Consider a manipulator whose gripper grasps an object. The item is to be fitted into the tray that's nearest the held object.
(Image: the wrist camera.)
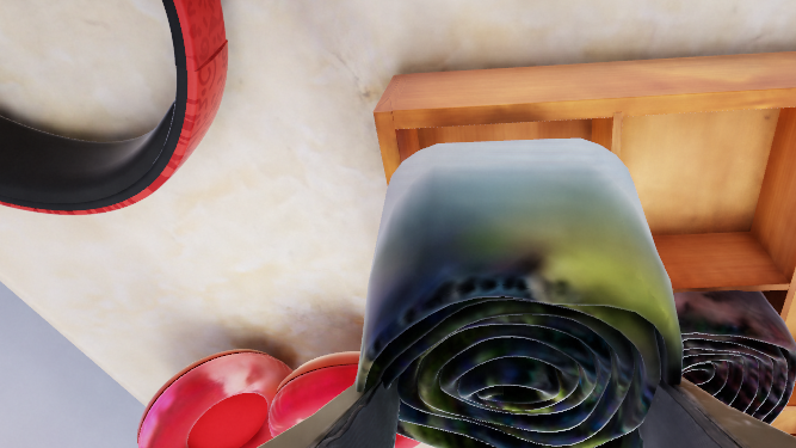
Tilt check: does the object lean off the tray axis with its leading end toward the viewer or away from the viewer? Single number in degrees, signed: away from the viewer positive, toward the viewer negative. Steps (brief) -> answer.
If it were straight, the object would be seen about 33° from end-on
It's seen about 42° from end-on
Its tail end leans 42 - 33 = 9° away from the viewer, so its leading end points toward the viewer
Answer: -9
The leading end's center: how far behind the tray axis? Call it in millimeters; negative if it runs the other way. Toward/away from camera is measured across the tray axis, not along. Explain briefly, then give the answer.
Leading end at [510, 240], tray at [508, 219]
Gap along the axis ≈ 37.4 mm
Pushed straight in, it lands at [508, 190]
Its miss has a component of 29.0 px toward the viewer
Scale that way ≈ 2.18 px/mm
Offset = 29.0 / 2.18 = 13.3 mm
Answer: -13.3
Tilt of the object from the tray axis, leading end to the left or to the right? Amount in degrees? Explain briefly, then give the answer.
Leading end at [510, 240]
50 mm back along its center line: [513, 364]
If it were straight, that would be at [515, 344]
The difference has a component of 2.8 px to the left
At about 3.78 px/mm, that's 2.8 / 3.78 = 0.7 mm
Its tail end leans asin(0.7 / 50) = 1° that way, so its leading end points to the right
Answer: right, 1°
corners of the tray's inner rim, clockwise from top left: [394, 129], [614, 116], [602, 292], [424, 300]
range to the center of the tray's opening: 21.7 cm
